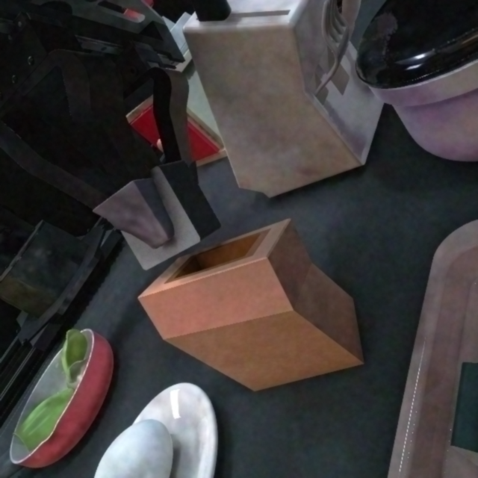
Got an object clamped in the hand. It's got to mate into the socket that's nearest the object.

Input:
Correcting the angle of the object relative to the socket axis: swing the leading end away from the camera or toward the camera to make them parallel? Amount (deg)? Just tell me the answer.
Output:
Away, 9.5°

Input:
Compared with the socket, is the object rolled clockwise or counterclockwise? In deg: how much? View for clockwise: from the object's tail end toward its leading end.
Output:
Counterclockwise, 0.8°

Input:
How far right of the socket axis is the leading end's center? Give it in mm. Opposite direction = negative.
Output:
-12

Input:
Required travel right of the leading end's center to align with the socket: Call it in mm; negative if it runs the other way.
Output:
12

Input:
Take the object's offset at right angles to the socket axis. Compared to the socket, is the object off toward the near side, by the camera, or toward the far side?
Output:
Toward the far side, 14 mm.

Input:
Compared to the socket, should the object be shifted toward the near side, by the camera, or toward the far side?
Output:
Toward the near side, 14 mm.
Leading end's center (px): (183, 249)
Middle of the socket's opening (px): (217, 256)
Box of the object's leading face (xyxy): [144, 227, 222, 271]
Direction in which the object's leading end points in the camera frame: [0.49, 0.87, 0.09]
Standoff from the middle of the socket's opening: 7 mm
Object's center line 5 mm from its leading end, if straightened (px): (178, 240)
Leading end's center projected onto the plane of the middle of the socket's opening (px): (190, 262)
